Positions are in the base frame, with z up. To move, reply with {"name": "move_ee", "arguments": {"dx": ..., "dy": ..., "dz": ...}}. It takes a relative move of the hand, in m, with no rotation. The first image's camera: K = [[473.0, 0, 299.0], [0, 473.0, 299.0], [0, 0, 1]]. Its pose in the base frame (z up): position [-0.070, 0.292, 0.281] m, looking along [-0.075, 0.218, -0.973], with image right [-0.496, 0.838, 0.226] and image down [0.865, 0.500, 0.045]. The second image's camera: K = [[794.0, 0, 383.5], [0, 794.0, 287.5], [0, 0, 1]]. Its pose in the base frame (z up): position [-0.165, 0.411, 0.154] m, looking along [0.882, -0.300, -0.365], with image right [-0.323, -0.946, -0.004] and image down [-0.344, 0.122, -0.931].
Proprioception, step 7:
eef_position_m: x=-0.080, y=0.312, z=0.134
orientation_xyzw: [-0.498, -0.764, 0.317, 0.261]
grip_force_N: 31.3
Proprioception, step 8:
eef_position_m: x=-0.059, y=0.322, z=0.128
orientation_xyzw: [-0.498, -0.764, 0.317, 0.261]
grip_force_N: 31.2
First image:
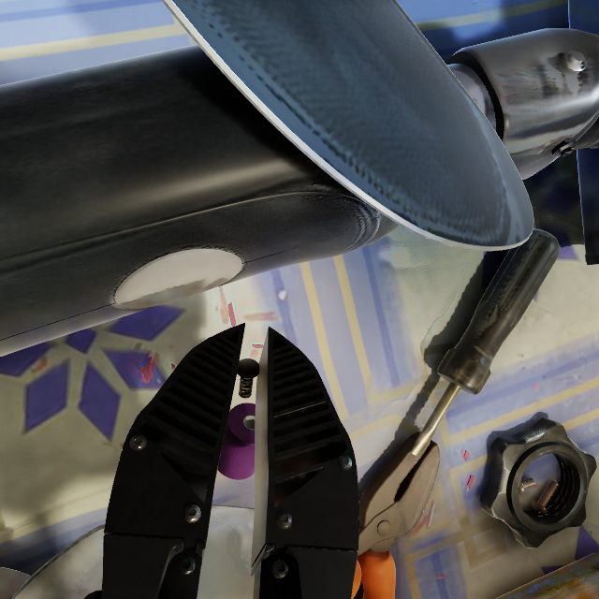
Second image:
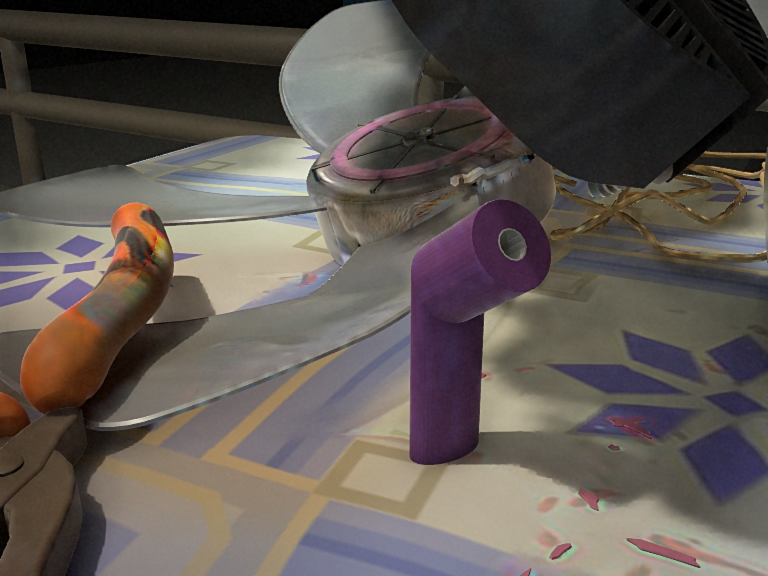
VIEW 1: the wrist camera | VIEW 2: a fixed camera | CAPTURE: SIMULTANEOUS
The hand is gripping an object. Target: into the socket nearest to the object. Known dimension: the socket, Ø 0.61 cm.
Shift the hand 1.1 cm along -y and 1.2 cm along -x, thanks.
{"name": "move_ee", "arguments": {"dx": -0.012, "dy": -0.011, "dz": 0.000}}
